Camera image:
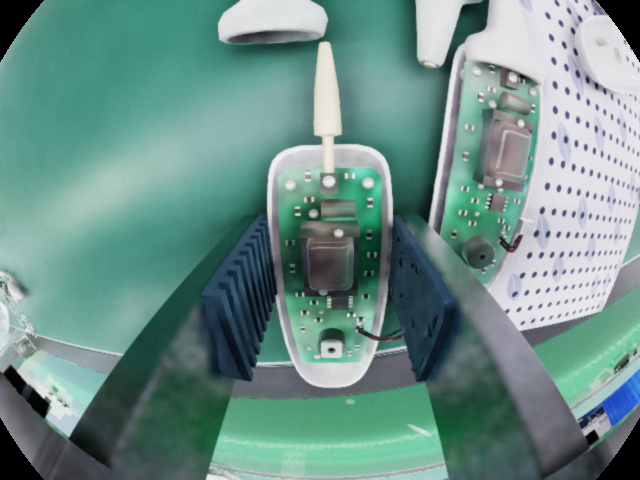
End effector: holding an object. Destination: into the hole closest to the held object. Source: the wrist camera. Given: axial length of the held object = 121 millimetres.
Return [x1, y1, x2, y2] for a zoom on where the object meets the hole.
[180, 0, 470, 290]
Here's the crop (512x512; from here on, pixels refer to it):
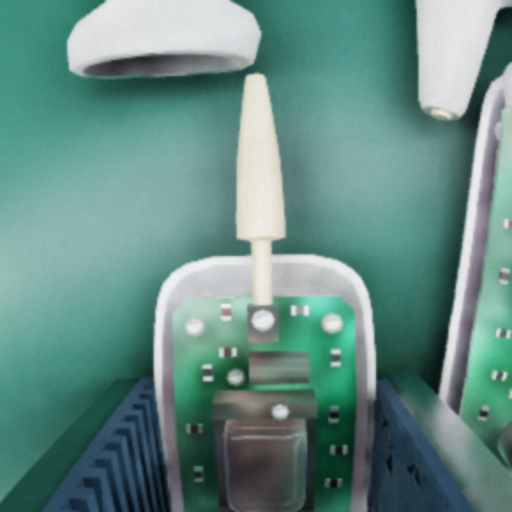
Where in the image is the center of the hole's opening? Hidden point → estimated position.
[158, 65]
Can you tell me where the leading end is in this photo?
[255, 77]
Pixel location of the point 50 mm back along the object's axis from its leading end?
[265, 409]
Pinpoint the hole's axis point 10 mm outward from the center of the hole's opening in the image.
[155, 130]
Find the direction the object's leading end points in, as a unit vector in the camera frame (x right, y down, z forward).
[-0.03, -0.93, -0.36]
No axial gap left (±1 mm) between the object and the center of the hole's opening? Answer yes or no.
yes
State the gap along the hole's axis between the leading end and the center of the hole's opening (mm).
0.9 mm
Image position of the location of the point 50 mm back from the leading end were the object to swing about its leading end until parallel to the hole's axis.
[238, 397]
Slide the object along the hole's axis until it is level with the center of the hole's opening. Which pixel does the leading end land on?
[255, 71]
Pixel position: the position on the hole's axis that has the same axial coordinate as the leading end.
[158, 71]
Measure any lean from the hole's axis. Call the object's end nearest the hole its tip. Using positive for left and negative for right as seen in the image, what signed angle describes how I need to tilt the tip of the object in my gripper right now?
-4°
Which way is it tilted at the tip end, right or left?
left
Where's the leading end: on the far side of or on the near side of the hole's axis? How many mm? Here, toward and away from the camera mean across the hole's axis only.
far side, 1.6 mm
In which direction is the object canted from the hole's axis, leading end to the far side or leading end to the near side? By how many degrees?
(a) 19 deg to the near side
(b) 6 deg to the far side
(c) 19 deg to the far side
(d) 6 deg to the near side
b
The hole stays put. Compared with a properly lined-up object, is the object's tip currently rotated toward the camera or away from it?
The tip is rotated 6° away from the camera.
